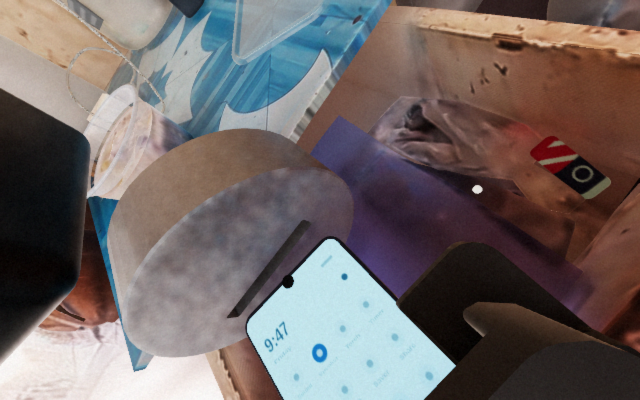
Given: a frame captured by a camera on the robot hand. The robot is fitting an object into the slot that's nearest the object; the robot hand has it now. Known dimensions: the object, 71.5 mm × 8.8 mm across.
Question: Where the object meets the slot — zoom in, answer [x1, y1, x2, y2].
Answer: [190, 70, 520, 400]
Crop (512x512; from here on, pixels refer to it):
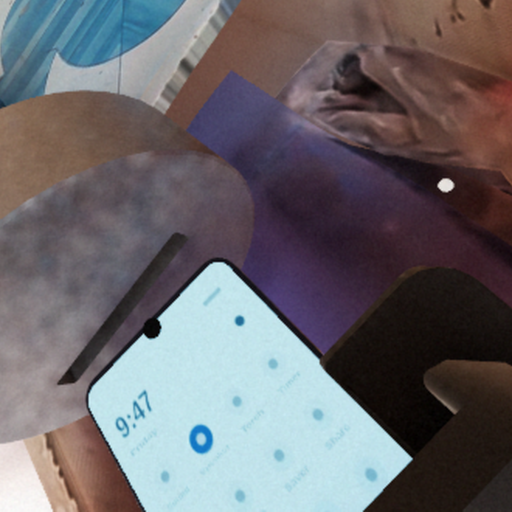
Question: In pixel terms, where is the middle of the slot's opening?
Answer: (122, 311)
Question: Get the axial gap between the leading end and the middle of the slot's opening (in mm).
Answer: 9.9 mm
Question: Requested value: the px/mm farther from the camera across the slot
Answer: 1.4
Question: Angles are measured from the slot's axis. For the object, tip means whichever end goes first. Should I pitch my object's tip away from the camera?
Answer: Yes.
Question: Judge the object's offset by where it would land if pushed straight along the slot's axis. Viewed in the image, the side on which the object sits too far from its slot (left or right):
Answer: Right
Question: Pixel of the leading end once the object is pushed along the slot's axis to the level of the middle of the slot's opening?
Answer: (138, 302)
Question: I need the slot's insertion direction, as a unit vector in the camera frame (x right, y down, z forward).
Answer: [-0.61, -0.55, 0.57]
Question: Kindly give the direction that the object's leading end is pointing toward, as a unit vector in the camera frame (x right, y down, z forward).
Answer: [-0.62, -0.59, 0.51]
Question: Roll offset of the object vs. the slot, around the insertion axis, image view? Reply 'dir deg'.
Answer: cw 8
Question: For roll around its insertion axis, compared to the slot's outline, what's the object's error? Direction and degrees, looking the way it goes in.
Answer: Clockwise 8°
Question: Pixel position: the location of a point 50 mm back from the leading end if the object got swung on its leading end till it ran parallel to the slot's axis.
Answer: (246, 447)
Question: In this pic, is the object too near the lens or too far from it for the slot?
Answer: Too far
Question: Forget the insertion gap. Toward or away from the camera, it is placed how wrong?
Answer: Too far away from the camera
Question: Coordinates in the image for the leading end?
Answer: (152, 321)
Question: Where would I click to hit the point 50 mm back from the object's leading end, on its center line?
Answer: (246, 448)
